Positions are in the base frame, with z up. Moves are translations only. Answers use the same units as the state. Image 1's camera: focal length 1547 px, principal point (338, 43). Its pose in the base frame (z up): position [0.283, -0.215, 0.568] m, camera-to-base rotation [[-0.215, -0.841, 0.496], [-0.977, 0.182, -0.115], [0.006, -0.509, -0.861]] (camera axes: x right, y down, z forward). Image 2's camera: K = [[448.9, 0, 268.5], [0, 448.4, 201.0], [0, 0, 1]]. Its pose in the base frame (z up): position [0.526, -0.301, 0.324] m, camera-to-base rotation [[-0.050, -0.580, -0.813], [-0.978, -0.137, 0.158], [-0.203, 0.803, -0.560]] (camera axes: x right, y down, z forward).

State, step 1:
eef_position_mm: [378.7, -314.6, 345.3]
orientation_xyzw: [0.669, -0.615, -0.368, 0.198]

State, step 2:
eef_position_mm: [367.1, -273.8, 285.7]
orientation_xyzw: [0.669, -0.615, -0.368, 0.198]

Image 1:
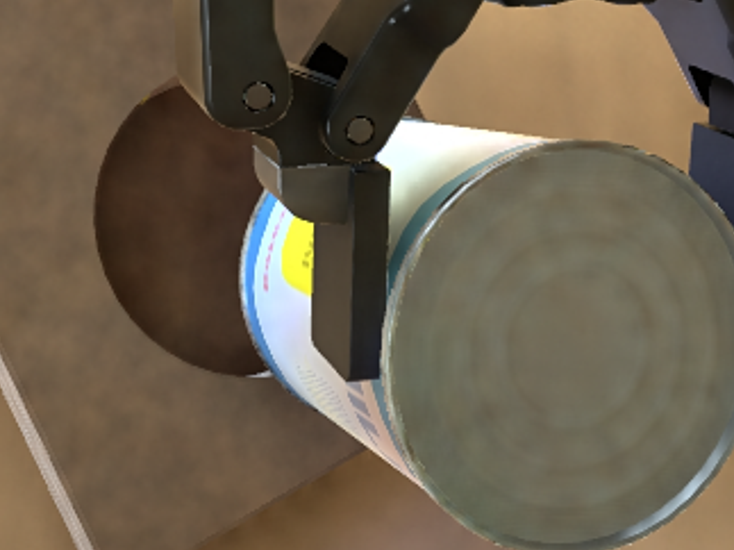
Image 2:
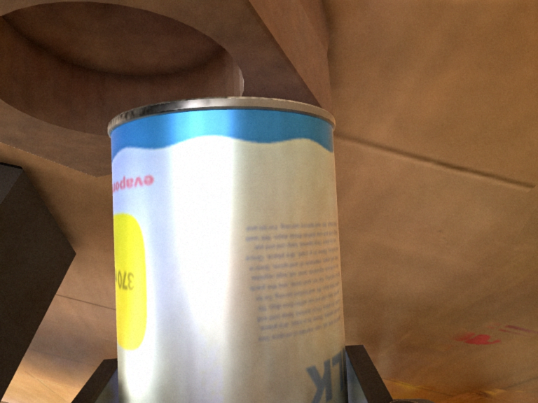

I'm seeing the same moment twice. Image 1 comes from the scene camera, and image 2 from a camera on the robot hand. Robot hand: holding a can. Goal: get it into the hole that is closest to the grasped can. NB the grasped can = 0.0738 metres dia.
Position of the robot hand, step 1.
[378.7, -314.6, 345.3]
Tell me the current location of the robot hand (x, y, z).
[367.1, -273.8, 285.7]
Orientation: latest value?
[0.669, -0.615, -0.368, 0.198]
